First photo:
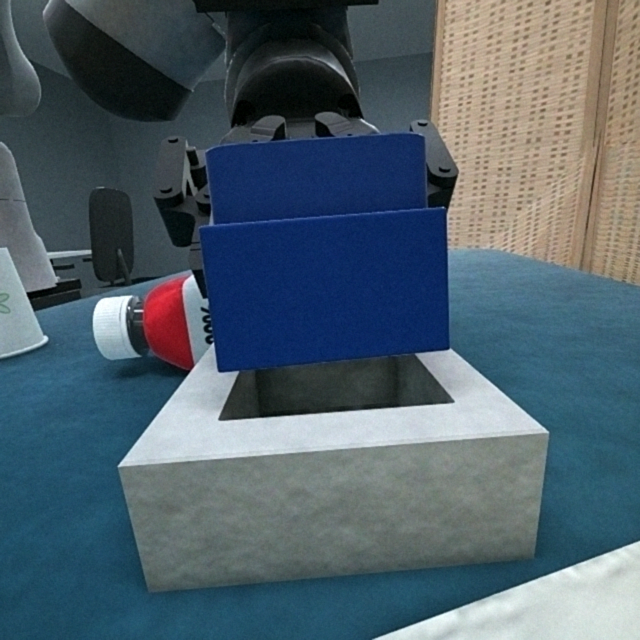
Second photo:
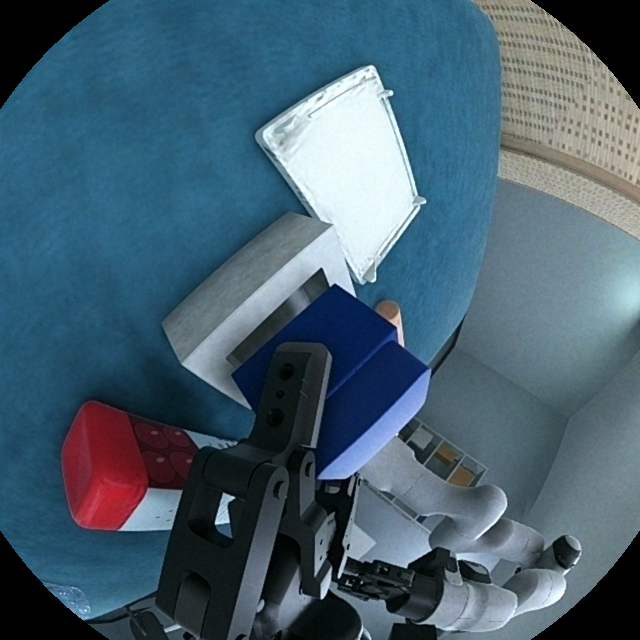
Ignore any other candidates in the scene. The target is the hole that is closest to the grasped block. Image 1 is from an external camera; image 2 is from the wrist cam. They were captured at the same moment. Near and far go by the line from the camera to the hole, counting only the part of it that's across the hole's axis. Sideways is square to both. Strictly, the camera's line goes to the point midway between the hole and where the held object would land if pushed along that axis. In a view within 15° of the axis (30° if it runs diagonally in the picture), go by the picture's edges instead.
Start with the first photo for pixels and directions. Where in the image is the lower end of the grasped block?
(326, 336)
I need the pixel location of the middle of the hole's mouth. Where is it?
(329, 365)
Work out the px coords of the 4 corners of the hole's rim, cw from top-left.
(251, 343), (396, 332), (456, 403), (216, 421)
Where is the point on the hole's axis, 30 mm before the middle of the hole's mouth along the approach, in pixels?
(324, 282)
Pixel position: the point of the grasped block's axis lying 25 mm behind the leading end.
(320, 266)
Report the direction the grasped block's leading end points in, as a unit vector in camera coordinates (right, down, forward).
[0.08, 0.98, 0.17]
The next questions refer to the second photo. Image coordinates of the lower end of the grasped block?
(307, 358)
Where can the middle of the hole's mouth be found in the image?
(298, 344)
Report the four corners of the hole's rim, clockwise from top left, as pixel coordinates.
(224, 358), (322, 266), (348, 334), (281, 404)
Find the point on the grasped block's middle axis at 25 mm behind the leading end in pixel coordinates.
(337, 389)
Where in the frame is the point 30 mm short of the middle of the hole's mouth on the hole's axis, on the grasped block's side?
(336, 375)
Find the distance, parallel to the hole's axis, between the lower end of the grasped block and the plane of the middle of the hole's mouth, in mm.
10 mm
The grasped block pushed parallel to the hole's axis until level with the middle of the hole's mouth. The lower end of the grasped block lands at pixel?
(295, 348)
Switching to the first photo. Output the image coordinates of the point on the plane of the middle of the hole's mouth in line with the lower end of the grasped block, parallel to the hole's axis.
(327, 363)
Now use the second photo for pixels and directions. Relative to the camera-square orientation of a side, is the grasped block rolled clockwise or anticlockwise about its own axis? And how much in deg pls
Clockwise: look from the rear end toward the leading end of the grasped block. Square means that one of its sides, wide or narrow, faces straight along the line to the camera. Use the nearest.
Clockwise, 3°
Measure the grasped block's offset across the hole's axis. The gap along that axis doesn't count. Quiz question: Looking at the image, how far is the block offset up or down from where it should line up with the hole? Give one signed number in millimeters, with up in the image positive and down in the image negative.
-3 mm
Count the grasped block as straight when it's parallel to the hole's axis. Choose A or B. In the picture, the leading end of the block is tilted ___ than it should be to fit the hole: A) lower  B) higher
B
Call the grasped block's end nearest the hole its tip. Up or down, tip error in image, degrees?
Up 5°
